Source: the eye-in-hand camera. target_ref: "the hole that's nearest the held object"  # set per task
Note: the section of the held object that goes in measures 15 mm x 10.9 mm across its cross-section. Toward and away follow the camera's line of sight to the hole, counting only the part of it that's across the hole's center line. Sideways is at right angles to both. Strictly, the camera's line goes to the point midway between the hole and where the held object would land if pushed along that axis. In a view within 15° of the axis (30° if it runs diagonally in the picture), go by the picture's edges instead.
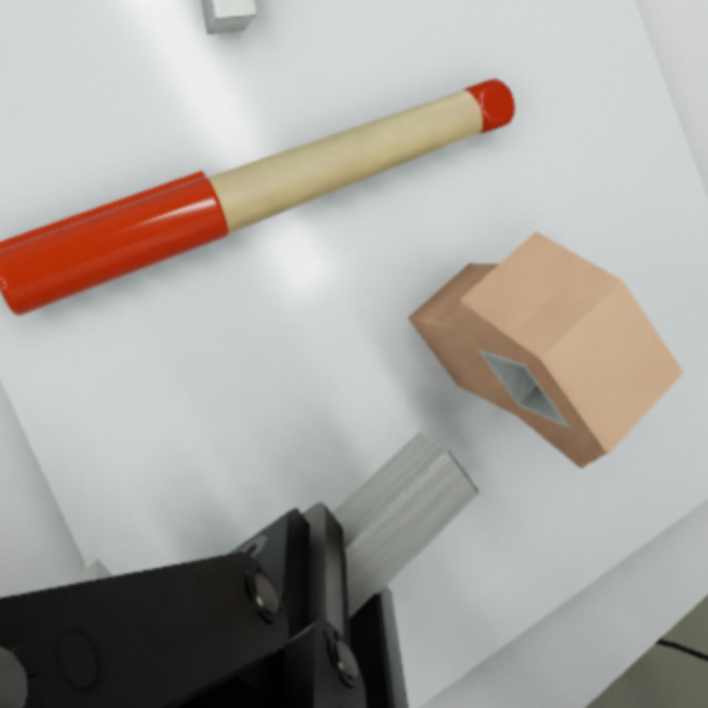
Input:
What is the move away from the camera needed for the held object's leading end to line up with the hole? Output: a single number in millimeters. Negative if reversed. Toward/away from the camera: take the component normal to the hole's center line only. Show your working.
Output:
Leading end at (449, 460), hole at (521, 386)
Gap along the axis ≈ 22.6 mm
Pushed straight in, it lands at (526, 383)
Its miss has a component of 5.8 px nearer to the camera
Scale that way ≈ 1.24 px/mm
Offset = 5.8 / 1.24 = 4.7 mm
Answer: 4.7
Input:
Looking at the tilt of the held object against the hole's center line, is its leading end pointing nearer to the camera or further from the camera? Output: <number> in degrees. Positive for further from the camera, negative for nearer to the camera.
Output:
0
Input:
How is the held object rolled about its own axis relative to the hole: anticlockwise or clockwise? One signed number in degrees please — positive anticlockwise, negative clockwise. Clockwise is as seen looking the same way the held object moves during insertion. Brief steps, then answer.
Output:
Across its leading end, its midline runs from (433, 439) to (463, 480)
Matched to the hole, that would run from (433, 439) to (463, 480)
So it's rolled about 0°
Answer: 0
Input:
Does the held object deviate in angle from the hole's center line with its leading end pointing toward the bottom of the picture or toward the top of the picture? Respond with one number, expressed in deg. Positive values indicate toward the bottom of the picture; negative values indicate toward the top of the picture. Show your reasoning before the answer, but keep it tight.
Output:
Leading end at (449, 460)
20 mm back along its center line: (373, 533)
If it were straight, that would be at (373, 533)
The difference has a component of 1.1 px toward the top of the picture
At about 5.45 px/mm, that's 1.1 / 5.45 = 0.2 mm
Its rear end leans asin(0.2 / 20) = 1° that way, so its leading end points toward the bottom of the picture
Answer: 1
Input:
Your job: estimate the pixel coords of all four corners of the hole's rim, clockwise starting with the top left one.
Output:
(482, 353), (524, 367), (563, 422), (518, 403)
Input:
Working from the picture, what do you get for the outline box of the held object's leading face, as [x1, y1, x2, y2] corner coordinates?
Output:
[419, 430, 480, 492]
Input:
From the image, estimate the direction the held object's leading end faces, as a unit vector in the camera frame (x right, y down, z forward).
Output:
[0.75, -0.58, 0.32]
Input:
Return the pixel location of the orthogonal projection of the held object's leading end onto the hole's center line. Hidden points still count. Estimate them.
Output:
(445, 461)
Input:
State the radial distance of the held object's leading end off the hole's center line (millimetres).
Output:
4.7 mm
